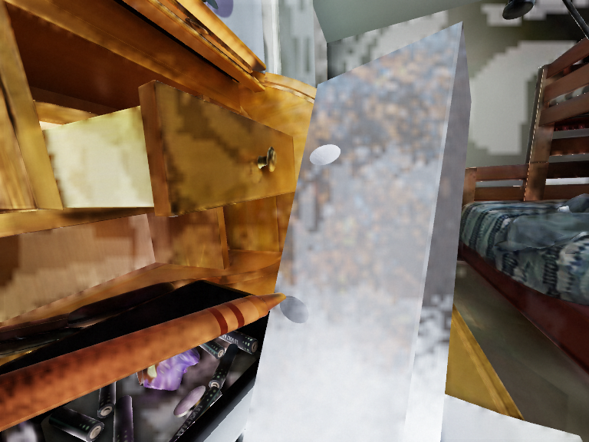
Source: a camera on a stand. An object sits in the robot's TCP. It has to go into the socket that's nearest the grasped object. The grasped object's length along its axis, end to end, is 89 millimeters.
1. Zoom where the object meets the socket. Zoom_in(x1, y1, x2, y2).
zoom_in(150, 160, 370, 380)
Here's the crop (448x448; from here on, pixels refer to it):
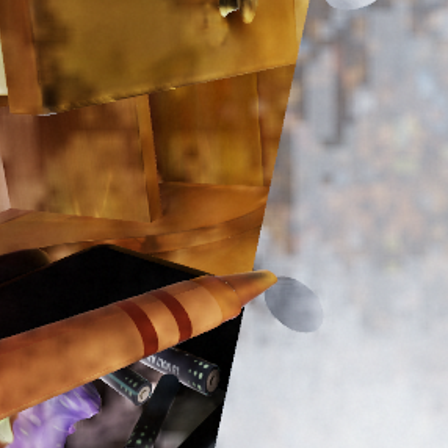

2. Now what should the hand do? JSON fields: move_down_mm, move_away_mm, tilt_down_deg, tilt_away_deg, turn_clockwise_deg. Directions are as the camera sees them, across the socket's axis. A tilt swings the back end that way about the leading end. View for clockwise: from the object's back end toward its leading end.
{"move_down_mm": 4.7, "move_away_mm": -1.4, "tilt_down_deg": -12, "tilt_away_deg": -6, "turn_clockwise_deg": 0}
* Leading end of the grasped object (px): [270, 276]
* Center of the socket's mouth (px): [291, 303]
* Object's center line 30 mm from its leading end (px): [93, 342]
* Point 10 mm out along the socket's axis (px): [249, 308]
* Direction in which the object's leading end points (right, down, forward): [0.70, -0.02, 0.72]
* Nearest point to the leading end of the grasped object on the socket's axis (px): [278, 305]
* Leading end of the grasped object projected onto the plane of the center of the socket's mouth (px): [283, 275]
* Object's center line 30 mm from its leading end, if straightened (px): [101, 286]
